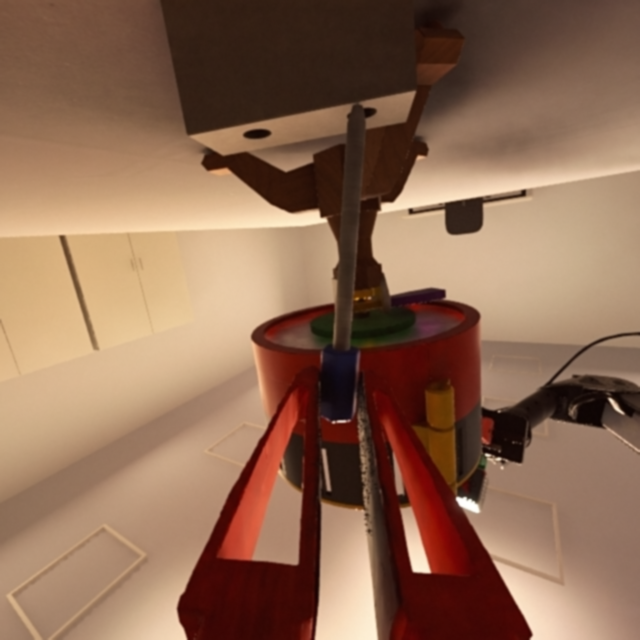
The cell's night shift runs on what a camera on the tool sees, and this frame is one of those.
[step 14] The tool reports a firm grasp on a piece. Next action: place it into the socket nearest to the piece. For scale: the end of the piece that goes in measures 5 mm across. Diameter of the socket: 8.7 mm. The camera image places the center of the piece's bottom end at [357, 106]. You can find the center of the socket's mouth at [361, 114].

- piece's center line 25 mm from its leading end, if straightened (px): [366, 206]
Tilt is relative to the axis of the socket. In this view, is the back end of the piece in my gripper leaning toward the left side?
Yes
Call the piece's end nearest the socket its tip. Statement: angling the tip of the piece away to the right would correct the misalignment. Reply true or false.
false
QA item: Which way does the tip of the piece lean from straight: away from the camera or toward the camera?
The tip leans 3° away from the camera.
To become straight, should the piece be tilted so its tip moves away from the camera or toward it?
It should be tilted so its tip moves toward the camera.
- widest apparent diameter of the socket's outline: 31 px
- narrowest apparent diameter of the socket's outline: 11 px
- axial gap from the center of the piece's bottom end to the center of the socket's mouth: 1.2 mm
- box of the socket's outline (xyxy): [346, 107, 377, 120]
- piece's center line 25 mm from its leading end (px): [350, 207]
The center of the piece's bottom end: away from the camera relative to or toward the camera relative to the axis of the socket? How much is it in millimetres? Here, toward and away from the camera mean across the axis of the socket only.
9.3 mm toward
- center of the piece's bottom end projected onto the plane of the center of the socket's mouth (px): [357, 101]
